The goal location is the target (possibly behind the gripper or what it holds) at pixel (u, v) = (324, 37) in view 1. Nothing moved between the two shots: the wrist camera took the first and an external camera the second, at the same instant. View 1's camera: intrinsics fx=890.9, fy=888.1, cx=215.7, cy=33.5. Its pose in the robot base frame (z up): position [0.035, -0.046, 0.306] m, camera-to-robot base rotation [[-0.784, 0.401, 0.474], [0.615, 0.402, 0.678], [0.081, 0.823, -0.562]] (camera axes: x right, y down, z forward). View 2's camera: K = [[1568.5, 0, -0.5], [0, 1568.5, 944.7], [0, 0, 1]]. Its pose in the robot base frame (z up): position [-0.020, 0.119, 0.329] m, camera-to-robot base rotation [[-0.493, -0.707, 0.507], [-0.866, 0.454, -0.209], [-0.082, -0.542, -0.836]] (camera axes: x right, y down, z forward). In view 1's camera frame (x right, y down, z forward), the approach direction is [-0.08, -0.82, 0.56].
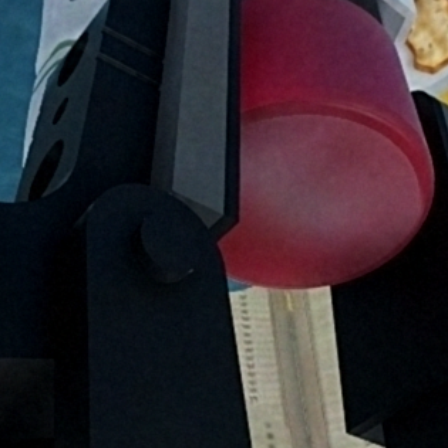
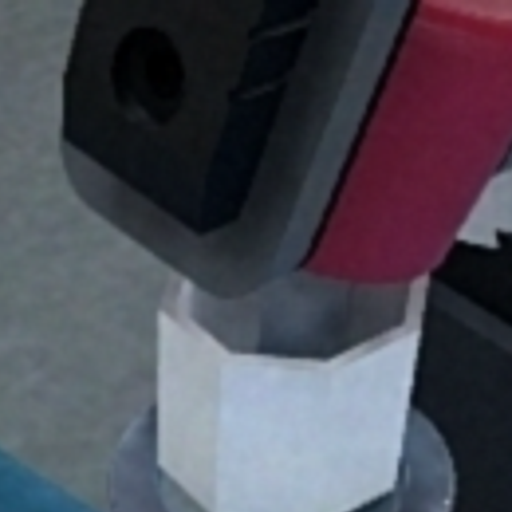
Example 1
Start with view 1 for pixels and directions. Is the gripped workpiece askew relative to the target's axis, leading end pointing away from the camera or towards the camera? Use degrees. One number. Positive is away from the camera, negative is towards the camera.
22

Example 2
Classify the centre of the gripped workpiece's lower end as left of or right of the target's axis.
left

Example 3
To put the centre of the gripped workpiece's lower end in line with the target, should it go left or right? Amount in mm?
right, 6.0 mm
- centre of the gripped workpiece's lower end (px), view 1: (284, 88)
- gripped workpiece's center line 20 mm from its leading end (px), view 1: (299, 201)
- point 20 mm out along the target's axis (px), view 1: (349, 176)
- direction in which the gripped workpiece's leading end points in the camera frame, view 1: [-0.01, -0.56, 0.83]
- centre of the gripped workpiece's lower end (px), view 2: (297, 172)
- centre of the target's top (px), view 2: (295, 286)
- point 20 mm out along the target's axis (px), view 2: (314, 56)
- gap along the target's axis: 6.9 mm
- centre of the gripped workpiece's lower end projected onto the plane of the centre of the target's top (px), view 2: (291, 245)
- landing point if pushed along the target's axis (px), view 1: (278, 43)

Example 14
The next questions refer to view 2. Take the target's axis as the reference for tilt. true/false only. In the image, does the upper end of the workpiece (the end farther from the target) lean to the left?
false

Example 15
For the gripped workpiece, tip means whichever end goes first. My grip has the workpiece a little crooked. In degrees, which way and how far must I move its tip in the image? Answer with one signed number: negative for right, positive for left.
-21°
